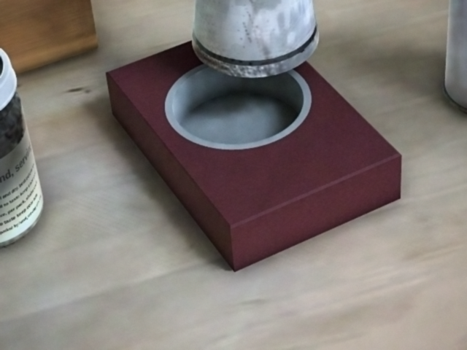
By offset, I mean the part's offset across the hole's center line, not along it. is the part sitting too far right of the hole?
yes
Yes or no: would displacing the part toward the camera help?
Yes
